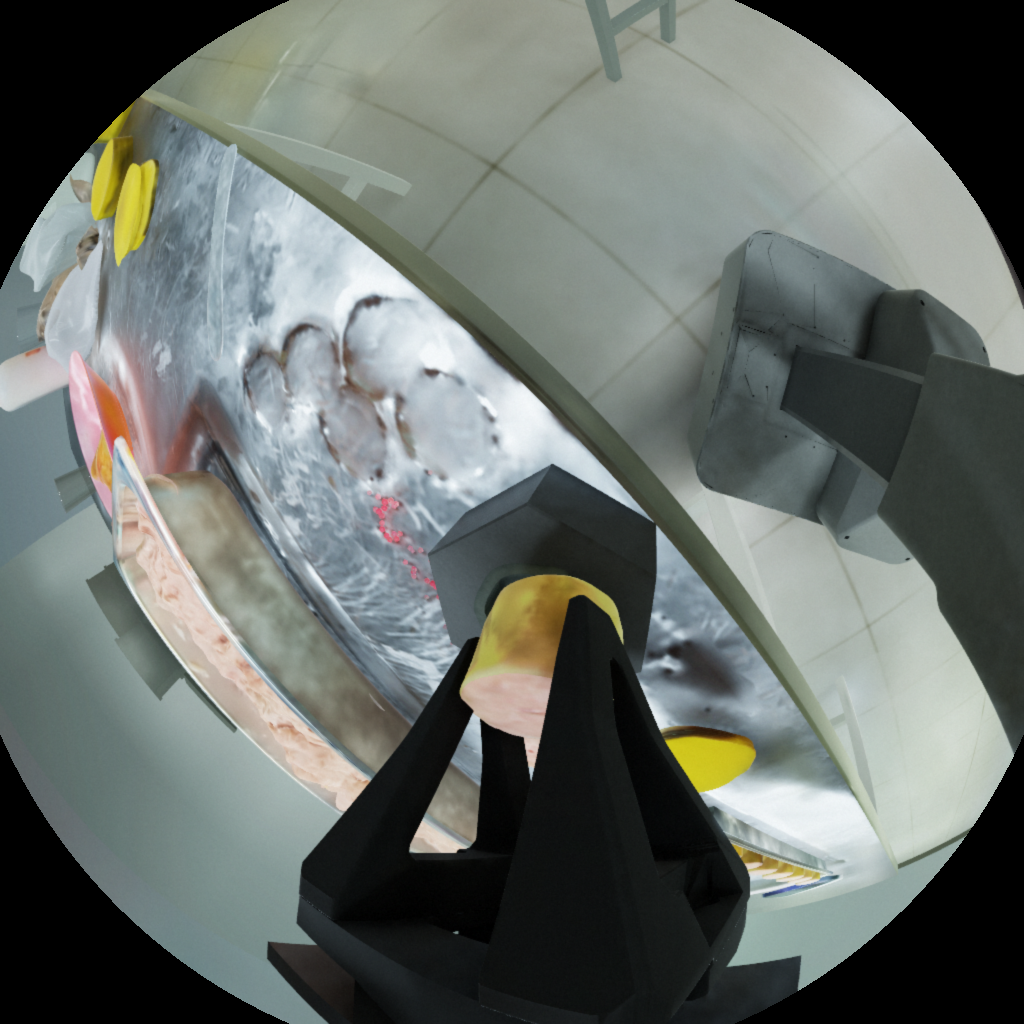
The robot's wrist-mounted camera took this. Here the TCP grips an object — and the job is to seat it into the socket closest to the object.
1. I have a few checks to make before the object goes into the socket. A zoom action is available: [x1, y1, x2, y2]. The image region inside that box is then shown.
[350, 380, 730, 760]
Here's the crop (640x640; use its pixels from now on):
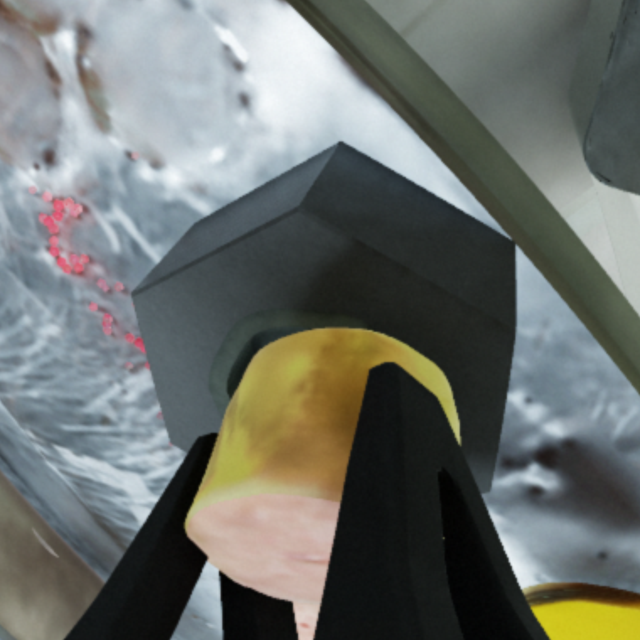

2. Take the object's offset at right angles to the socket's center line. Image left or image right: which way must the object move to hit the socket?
Image left

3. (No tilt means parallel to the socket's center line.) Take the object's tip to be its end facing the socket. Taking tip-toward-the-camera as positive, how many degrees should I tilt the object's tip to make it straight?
-6 degrees

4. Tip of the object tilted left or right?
Left

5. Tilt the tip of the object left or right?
Right

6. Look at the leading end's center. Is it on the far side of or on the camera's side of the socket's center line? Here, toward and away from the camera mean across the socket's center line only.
camera's side

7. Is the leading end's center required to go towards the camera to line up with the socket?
no

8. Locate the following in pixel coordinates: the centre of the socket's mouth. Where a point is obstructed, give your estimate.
[314, 402]

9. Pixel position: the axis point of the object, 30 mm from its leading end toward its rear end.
[319, 550]

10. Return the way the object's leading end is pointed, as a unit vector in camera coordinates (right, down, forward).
[0.20, -0.57, 0.80]

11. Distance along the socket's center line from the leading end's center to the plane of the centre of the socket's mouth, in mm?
14.7 mm

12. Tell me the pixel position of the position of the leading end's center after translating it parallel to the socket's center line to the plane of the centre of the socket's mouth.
[365, 340]

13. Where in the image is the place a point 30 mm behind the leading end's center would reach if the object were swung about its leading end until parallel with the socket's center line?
[296, 532]
